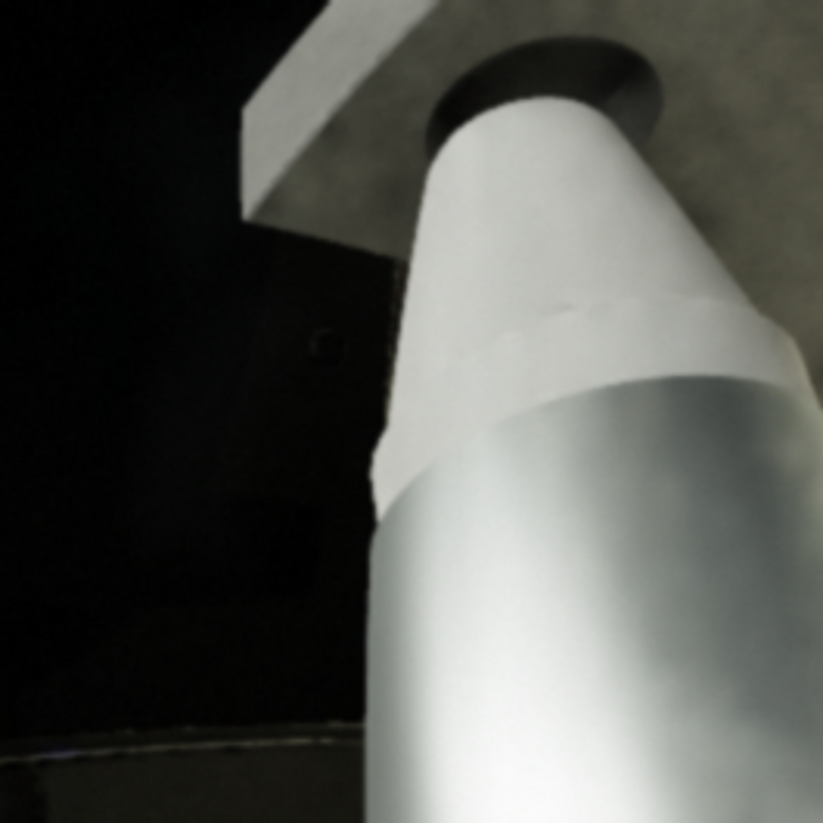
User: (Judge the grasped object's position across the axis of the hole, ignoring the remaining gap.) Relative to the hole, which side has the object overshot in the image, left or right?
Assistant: Left
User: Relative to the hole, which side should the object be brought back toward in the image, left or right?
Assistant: Right
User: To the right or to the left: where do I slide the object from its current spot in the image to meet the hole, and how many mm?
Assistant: To the right, 3 mm
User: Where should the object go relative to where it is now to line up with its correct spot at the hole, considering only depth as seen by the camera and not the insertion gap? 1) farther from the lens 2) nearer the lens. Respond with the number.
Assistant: 1
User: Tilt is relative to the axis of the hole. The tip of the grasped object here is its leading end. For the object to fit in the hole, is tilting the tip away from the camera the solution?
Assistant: Yes
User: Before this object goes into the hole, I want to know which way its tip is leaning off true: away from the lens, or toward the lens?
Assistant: Toward the lens
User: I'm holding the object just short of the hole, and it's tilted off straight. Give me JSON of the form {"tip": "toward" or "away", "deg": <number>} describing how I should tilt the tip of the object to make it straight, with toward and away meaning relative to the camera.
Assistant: {"tip": "away", "deg": 3}
